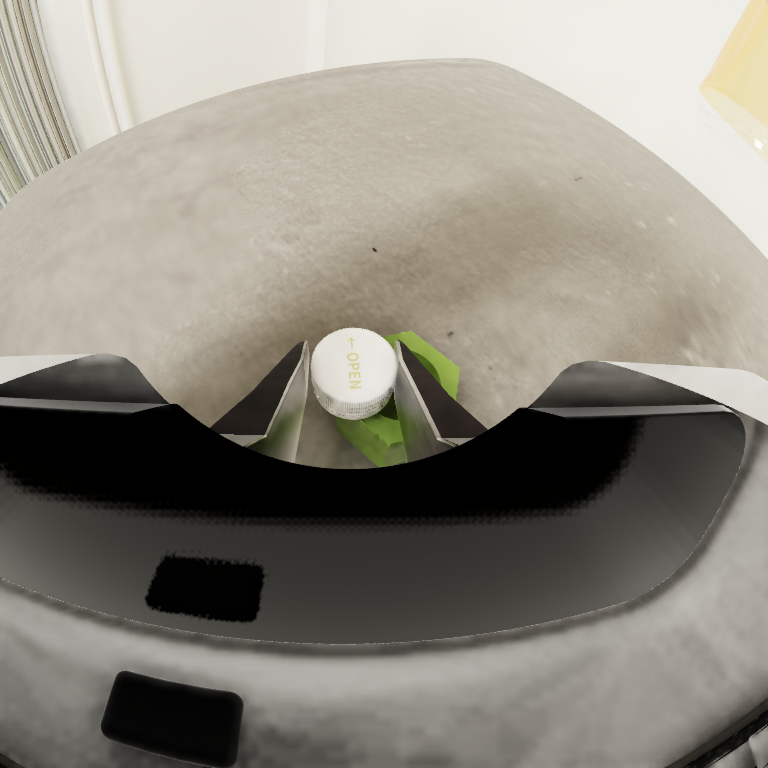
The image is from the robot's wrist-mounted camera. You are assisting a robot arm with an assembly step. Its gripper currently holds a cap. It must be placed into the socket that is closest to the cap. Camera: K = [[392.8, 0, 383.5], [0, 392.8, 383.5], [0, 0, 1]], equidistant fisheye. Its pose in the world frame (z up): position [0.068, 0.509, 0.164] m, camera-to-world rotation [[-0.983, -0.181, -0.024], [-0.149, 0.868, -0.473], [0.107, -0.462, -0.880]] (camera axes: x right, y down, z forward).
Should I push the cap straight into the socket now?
Not yet. Shift the cap 17.8 mm right and 5.1 mm away from the camera. Then slide it straight in.
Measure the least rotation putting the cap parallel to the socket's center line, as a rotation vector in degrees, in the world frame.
[1, 0, 0]
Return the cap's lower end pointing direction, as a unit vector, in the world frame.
[-0.01, -0.02, -1.00]
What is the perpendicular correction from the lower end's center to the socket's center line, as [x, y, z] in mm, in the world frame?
[-17.9, -4.8, 0.0]
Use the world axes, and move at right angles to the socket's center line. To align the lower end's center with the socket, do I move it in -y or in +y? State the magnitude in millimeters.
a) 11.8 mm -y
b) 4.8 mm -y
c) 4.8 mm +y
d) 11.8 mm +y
b
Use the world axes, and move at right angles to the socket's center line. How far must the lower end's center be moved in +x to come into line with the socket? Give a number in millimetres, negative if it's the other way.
-17.9
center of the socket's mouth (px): [401, 382]
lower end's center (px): [353, 382]
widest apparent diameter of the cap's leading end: 80 px
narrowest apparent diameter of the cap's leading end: 71 px
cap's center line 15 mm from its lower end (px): [354, 362]
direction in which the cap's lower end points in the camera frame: [-0.10, 0.45, 0.89]
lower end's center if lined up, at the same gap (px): [402, 380]
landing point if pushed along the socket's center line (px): [353, 385]
